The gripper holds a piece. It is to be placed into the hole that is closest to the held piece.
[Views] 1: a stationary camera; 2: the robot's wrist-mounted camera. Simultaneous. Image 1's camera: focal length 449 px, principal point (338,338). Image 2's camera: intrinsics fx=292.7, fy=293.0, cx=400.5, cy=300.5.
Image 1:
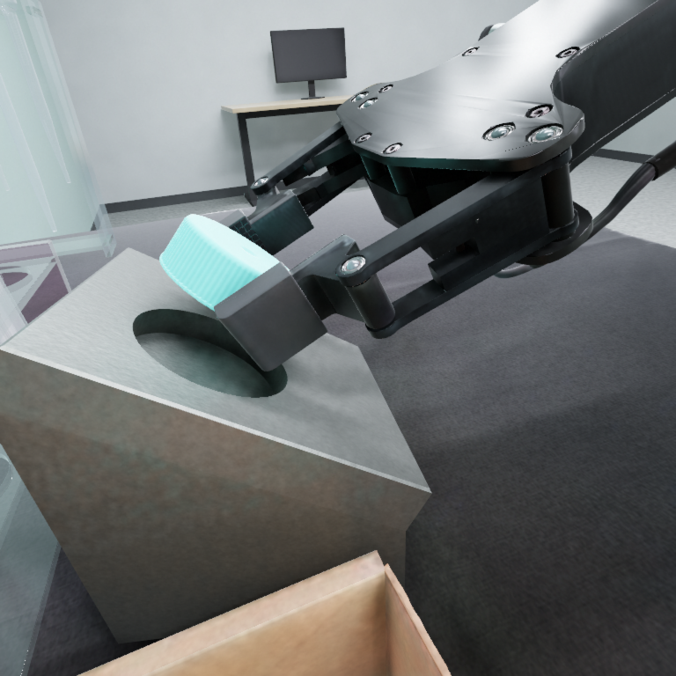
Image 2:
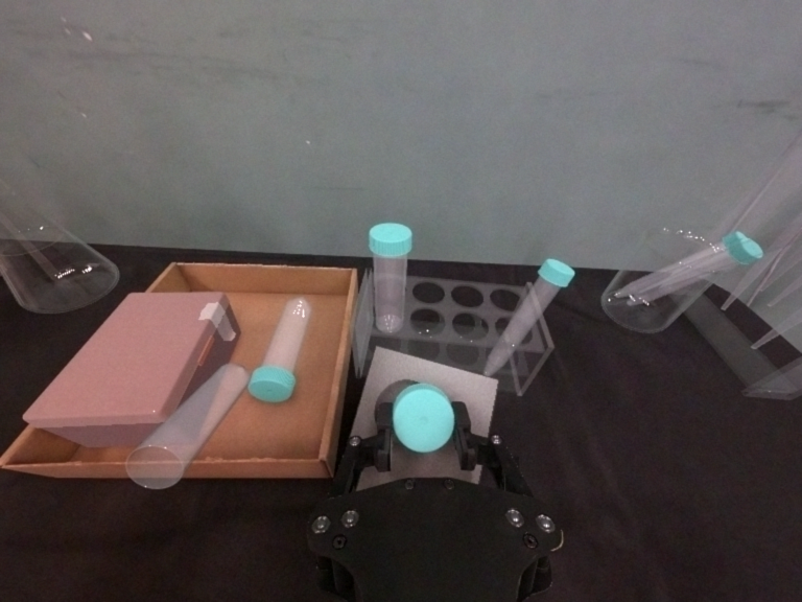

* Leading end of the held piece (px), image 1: (223,292)
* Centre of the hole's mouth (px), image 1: (215,349)
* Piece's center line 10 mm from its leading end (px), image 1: (243,260)
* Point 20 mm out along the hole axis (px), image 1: (247,280)
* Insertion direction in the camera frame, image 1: [-0.46, 0.84, 0.27]
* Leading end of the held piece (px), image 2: (422,413)
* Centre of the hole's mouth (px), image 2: (406,412)
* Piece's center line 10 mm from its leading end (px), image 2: (423,419)
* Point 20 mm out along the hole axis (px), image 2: (407,418)
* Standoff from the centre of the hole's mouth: 12 mm
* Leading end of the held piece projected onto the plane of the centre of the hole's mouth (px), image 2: (420,410)
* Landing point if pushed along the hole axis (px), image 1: (205,332)
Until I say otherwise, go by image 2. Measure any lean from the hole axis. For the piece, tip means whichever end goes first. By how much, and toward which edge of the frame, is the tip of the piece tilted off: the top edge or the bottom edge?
7.3° toward the top edge
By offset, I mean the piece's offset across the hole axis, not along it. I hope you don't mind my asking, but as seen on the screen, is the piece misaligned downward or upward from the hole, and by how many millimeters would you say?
Upward, 1 mm
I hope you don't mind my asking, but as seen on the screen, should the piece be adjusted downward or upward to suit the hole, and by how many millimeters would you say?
Downward, 1 mm
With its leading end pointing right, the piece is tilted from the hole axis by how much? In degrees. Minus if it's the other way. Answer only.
1.1
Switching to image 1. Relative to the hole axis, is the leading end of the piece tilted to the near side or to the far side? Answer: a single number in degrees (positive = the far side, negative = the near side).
-1.4
